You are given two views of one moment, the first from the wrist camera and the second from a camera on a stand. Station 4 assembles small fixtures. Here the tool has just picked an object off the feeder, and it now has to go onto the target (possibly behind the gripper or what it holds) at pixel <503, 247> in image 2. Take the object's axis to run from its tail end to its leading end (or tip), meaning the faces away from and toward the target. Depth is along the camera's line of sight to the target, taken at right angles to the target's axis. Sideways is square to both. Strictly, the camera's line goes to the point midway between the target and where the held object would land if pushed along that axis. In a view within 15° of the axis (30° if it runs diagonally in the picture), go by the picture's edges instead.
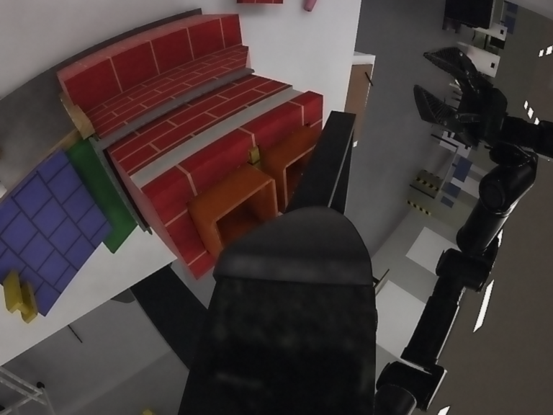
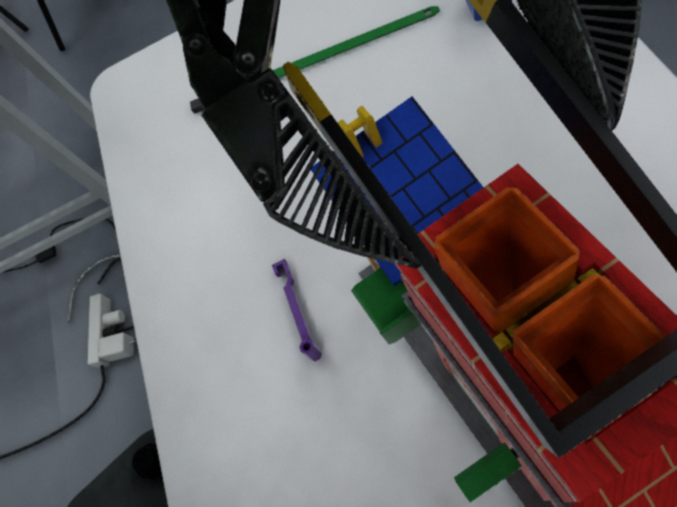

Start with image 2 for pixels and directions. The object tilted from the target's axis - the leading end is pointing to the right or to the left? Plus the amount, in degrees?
Left, 15 deg
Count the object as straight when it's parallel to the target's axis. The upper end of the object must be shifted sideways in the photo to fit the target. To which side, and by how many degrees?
Left, 15°
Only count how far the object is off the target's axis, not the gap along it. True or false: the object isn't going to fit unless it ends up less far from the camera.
True
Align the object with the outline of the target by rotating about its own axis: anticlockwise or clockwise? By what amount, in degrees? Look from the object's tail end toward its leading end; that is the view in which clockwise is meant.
0 deg
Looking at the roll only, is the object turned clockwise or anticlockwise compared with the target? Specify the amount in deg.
0 deg
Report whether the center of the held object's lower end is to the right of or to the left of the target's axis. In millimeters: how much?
Left, 1.1 mm
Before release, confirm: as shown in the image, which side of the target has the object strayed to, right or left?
Left
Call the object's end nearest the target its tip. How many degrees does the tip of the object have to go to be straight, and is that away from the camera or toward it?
18°, toward the camera
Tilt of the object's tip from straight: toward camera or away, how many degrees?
Away, 18°
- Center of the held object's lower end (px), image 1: (290, 266)
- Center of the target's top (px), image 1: (249, 226)
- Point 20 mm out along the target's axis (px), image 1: (277, 247)
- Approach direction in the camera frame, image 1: [-0.72, -0.48, 0.50]
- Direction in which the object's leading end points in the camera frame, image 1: [-0.93, -0.20, 0.30]
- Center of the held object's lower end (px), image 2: (498, 195)
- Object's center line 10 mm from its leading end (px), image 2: (506, 189)
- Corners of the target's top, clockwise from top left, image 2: (428, 240), (512, 181), (586, 254), (494, 320)
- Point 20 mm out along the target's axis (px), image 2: (503, 225)
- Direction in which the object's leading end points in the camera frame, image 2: [0.04, 0.09, 0.99]
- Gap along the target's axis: 32.9 mm
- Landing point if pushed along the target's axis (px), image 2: (500, 235)
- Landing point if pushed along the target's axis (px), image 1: (242, 229)
